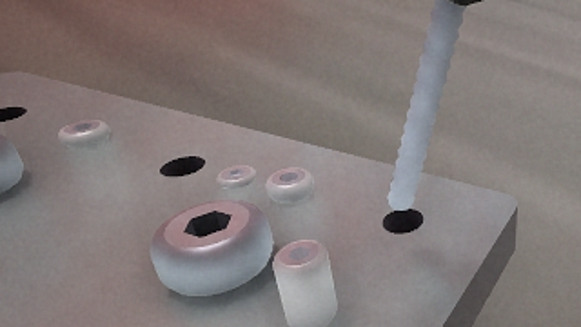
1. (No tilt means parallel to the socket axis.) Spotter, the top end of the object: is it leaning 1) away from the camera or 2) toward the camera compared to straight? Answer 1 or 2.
2

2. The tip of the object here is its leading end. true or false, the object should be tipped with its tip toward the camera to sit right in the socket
true

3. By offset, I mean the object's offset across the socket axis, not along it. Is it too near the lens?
Yes

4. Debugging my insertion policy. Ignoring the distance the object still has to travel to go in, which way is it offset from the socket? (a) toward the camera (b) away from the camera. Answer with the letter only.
a

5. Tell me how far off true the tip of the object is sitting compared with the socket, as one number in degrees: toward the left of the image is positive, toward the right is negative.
14°

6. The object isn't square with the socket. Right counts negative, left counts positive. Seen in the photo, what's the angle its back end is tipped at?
-14°
